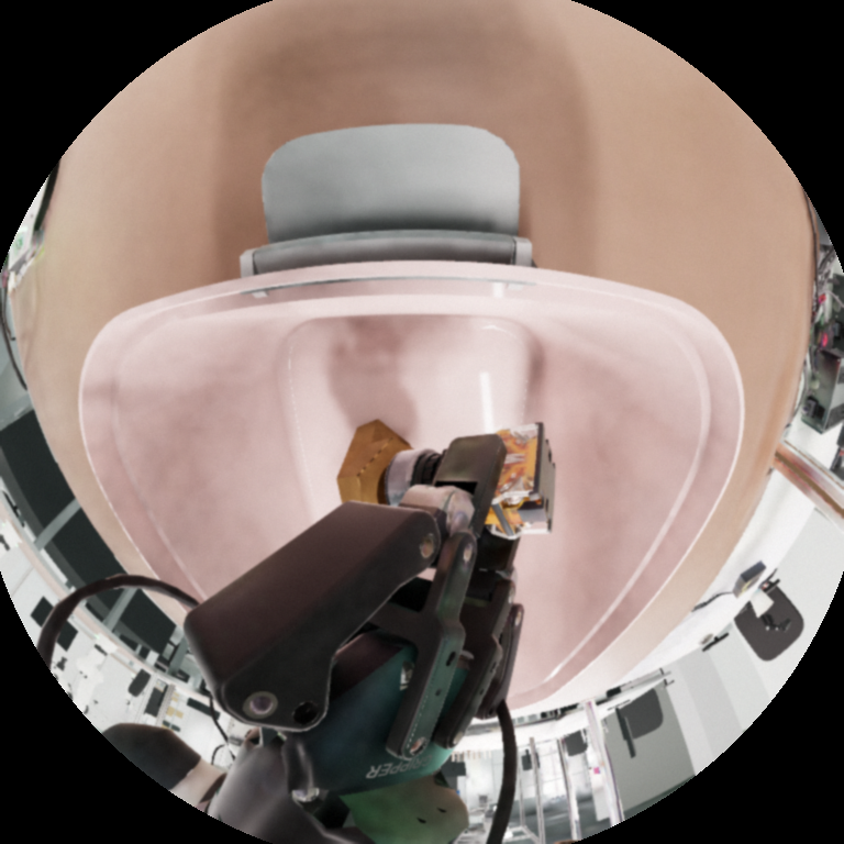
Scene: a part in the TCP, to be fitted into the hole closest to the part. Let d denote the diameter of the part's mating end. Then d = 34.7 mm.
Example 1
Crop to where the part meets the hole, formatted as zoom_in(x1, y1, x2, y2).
zoom_in(210, 300, 630, 720)
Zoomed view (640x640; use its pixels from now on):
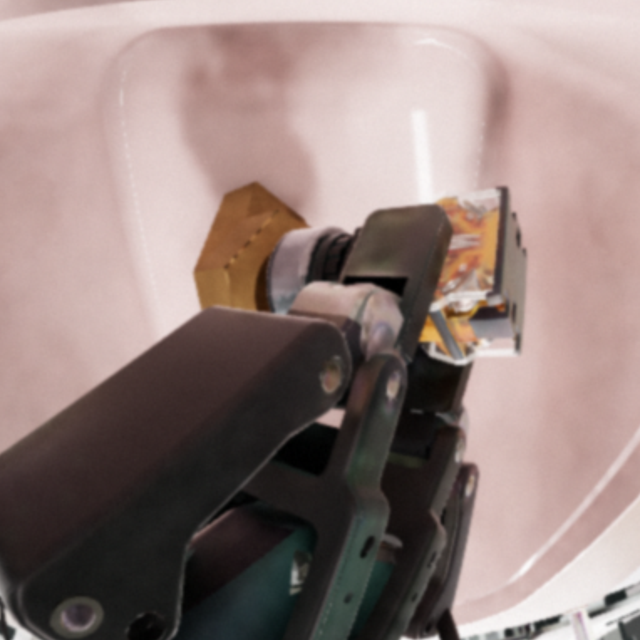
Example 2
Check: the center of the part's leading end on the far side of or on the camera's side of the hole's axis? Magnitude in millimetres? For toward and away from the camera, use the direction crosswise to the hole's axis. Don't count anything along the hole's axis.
18 mm to the camera's side
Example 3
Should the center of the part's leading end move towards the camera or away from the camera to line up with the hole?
Away
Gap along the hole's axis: 20 mm
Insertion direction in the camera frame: [-0.70, 0.22, 0.68]
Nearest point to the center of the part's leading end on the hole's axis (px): (337, 293)
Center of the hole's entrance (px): (297, 296)
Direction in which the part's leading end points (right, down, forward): [-0.83, 0.15, 0.53]
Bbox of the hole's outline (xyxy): [254, 244, 334, 349]
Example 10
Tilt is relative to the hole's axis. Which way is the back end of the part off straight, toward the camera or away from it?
Away from the camera, by 12°.
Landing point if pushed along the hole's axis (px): (258, 289)
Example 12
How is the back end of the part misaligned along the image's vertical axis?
Tilted down
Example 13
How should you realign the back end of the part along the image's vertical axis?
Tilt it up
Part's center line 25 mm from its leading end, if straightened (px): (358, 279)
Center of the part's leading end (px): (297, 285)
